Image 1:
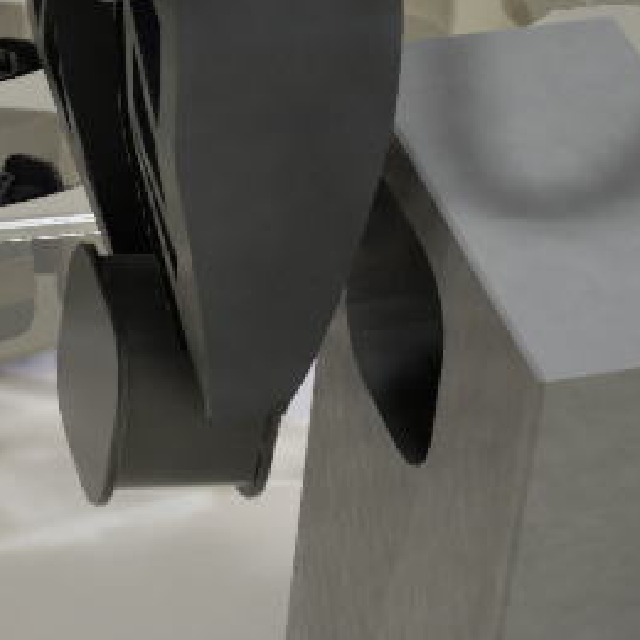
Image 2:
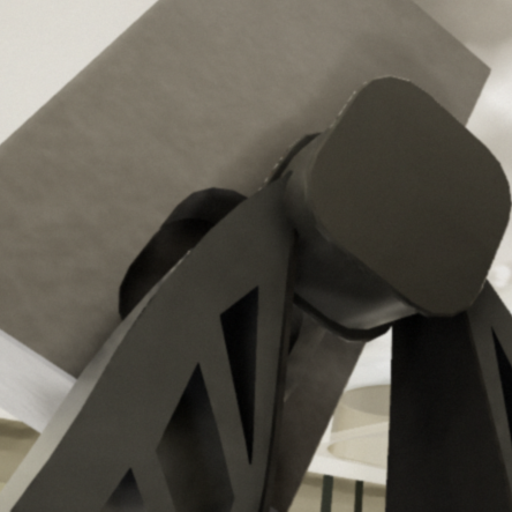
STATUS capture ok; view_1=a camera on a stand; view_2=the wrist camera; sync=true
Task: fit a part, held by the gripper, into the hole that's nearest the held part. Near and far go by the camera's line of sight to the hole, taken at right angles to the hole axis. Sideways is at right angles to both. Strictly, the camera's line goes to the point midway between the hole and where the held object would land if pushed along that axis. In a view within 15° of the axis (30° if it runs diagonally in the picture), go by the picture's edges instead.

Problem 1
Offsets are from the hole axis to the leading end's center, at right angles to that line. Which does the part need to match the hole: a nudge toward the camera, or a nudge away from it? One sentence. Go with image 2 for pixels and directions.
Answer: It needs a nudge toward the camera.
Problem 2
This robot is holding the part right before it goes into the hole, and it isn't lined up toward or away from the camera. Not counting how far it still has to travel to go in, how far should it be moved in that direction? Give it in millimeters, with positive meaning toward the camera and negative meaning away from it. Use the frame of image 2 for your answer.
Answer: +11 mm
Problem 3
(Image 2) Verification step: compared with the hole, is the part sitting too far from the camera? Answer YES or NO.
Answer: YES
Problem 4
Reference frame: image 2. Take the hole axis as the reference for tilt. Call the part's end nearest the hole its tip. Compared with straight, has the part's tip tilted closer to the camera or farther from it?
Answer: Farther from the camera.
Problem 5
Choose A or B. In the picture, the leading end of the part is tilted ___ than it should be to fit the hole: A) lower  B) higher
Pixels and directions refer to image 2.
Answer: B
